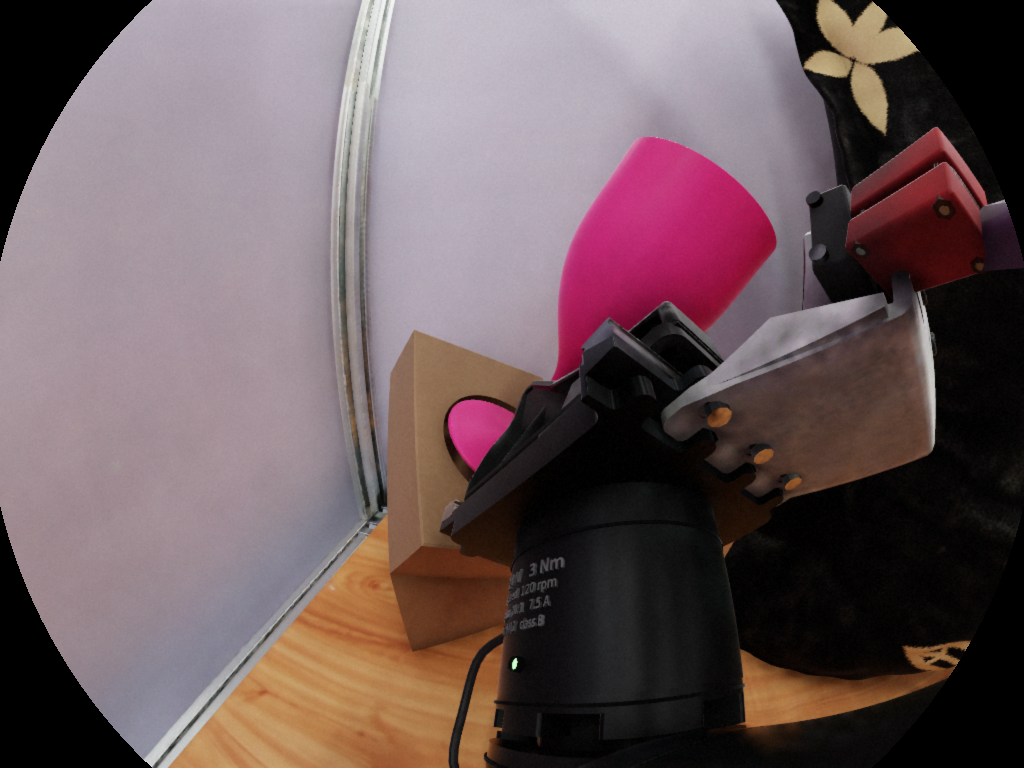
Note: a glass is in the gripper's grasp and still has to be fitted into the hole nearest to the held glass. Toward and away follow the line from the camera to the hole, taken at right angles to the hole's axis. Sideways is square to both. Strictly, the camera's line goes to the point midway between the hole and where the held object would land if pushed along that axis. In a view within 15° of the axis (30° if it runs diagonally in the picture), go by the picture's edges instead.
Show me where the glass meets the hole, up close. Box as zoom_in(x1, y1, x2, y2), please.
zoom_in(350, 70, 900, 620)
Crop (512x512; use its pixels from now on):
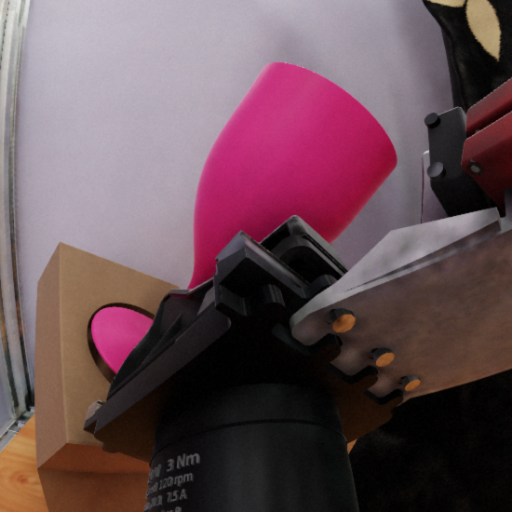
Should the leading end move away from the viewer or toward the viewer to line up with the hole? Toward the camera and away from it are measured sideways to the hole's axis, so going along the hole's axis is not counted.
Away
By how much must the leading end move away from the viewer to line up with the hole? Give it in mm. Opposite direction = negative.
6.8
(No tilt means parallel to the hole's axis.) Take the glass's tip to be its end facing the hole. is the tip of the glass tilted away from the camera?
no
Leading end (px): [146, 352]
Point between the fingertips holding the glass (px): [184, 296]
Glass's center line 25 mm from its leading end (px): [171, 323]
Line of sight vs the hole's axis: 51 degrees
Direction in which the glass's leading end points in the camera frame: [-0.55, 0.75, 0.37]
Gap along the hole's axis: 6.0 mm
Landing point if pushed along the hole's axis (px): [141, 358]
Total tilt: 10 degrees
